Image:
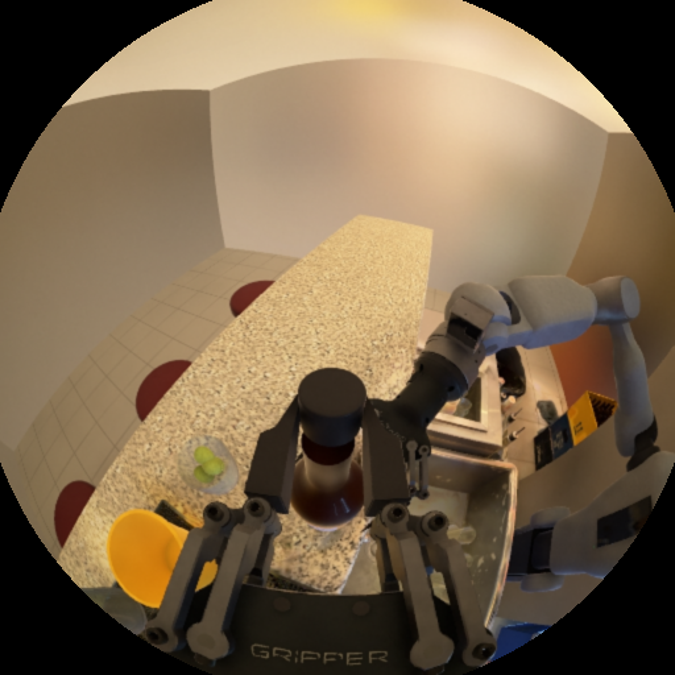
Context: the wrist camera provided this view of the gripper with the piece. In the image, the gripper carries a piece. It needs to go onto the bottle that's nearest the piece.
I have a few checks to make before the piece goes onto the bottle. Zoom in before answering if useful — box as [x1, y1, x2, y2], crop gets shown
[250, 360, 390, 500]
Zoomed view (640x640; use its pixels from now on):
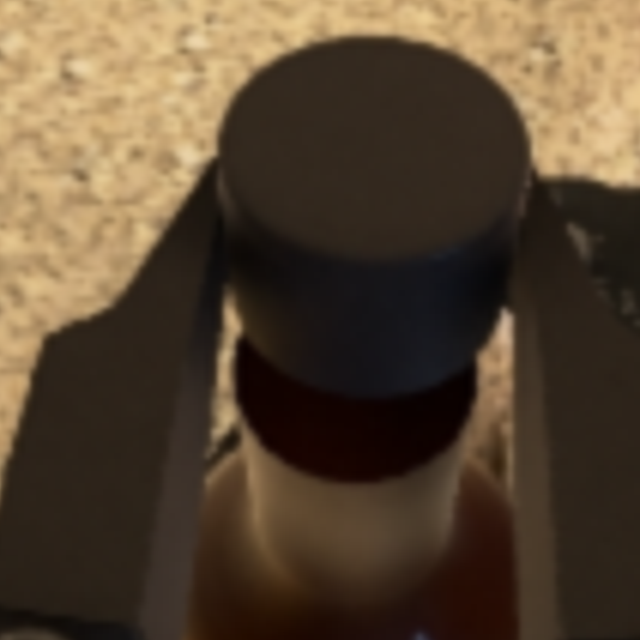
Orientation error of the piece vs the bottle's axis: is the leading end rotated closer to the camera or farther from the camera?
Closer
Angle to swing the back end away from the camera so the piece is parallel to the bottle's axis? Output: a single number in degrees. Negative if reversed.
-9
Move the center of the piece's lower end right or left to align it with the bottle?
Left
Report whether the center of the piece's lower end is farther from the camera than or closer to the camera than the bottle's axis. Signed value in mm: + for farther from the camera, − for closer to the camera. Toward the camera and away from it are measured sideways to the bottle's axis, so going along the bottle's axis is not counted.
8.2
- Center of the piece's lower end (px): (368, 279)
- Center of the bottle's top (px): (355, 365)
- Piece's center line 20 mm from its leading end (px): (373, 160)
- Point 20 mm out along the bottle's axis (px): (357, 285)
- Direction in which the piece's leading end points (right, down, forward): [-0.04, 0.83, 0.56]
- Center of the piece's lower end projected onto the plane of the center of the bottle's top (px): (368, 301)
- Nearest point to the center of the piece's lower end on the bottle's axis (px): (356, 345)
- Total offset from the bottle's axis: 8.3 mm
